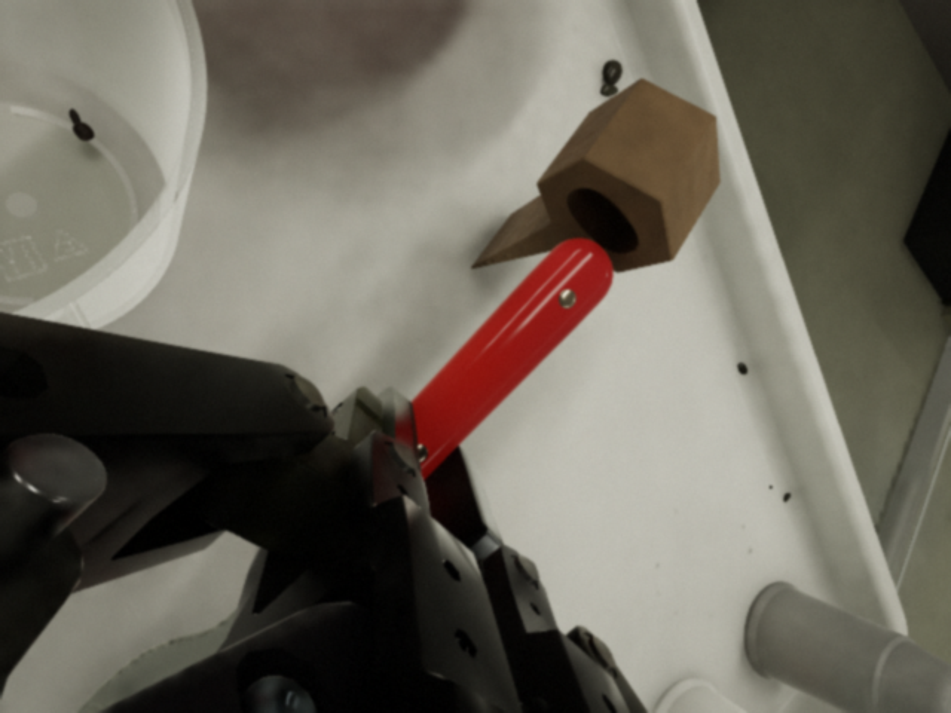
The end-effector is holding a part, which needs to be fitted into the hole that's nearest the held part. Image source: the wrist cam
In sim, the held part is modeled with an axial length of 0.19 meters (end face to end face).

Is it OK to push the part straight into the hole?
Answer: Not yet. Swing the part's back end 9.8° right and 9.3° towards the camera, pivoting on its leading end. Move the part 3.6 mm left and 5.1 mm towards the camera. Then slide it straight in.
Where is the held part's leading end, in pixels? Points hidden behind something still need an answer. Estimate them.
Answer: (601, 250)
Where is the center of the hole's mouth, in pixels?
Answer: (602, 222)
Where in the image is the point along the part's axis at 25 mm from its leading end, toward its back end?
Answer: (532, 321)
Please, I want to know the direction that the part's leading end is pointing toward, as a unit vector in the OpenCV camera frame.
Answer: [0.69, -0.71, 0.12]
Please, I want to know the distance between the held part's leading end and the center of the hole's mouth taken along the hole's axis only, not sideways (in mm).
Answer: 3.3
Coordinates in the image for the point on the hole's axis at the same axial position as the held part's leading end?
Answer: (595, 232)
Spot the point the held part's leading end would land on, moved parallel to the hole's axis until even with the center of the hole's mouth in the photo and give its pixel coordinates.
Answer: (607, 240)
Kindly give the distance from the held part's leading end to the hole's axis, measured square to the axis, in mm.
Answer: 6.2
